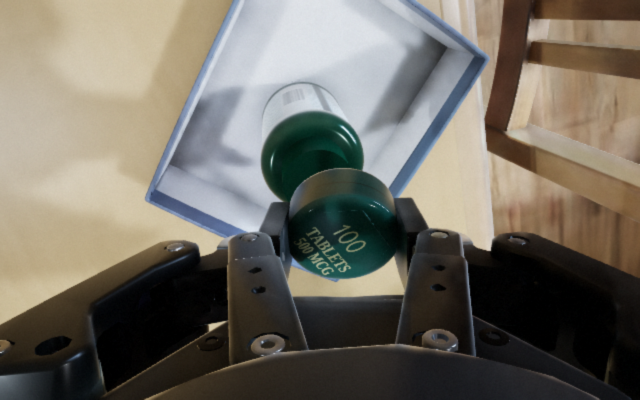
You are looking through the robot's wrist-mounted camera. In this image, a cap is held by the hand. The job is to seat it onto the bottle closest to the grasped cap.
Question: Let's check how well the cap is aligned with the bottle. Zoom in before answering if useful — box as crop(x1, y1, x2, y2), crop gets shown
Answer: crop(240, 80, 450, 290)
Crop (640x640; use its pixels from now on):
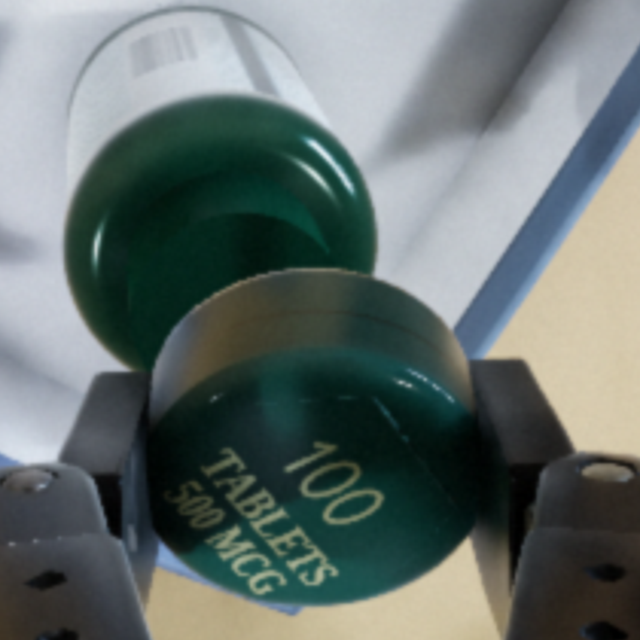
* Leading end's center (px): (309, 397)
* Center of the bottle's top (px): (238, 316)
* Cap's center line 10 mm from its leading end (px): (312, 451)
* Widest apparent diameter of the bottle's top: 218 px
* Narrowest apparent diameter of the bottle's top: 198 px
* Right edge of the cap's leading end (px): (469, 367)
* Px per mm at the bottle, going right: 7.0
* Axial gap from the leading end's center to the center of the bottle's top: 29 mm
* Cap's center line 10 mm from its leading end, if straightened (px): (322, 435)
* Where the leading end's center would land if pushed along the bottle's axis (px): (279, 307)

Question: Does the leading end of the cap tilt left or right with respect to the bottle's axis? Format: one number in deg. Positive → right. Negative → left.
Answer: +9

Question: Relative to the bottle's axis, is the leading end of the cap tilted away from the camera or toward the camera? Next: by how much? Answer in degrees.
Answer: Toward, 11°

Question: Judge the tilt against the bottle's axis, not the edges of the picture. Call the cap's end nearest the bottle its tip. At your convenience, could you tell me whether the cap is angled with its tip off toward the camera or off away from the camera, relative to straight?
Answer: Toward
